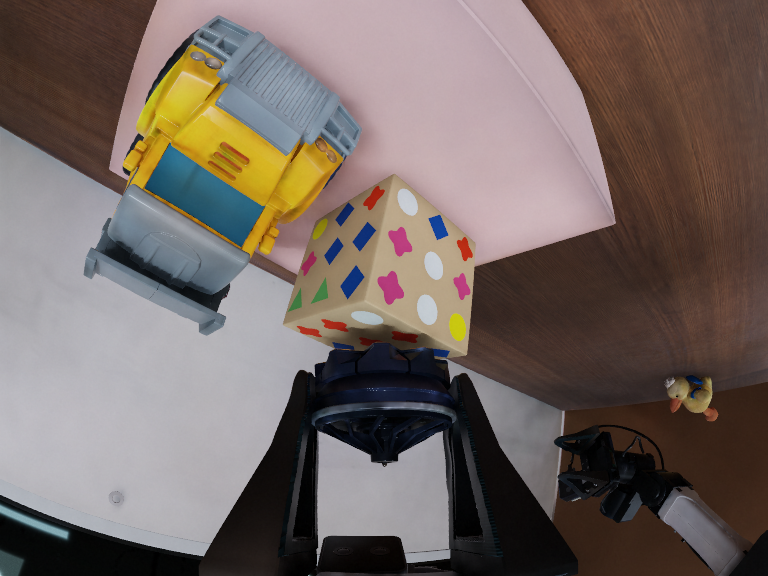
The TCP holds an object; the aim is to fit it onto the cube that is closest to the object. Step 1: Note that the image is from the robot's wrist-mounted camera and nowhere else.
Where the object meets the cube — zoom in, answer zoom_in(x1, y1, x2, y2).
zoom_in(280, 246, 610, 576)
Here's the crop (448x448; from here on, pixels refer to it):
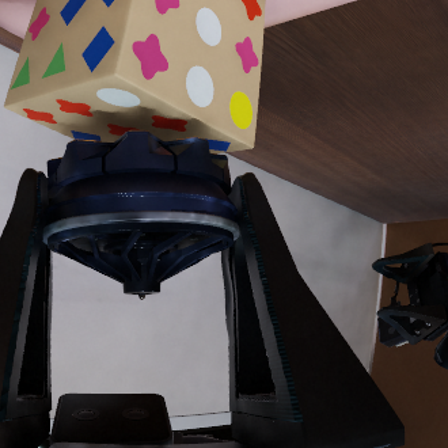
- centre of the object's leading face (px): [137, 160]
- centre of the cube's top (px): [124, 131]
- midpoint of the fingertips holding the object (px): [140, 180]
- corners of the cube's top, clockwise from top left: [1, 109], [114, 77], [254, 152], [130, 165]
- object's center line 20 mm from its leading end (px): [138, 231]
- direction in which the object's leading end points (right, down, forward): [-0.02, -0.85, 0.52]
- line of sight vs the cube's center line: 72.7°
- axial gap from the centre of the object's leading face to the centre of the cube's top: 10.0 mm
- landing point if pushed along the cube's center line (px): [143, 127]
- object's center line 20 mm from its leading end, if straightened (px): [123, 231]
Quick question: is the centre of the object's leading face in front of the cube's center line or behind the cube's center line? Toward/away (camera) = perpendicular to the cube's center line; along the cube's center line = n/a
in front
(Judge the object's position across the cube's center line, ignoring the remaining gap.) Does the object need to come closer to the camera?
No.
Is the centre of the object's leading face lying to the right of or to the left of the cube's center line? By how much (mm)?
right, 5.3 mm
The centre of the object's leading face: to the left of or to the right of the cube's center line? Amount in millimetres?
right, 5.3 mm
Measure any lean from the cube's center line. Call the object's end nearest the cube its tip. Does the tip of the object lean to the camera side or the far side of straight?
It leans to the far side, by 6.1°.
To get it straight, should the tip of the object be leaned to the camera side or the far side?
Lean it 6.1° to the camera side.
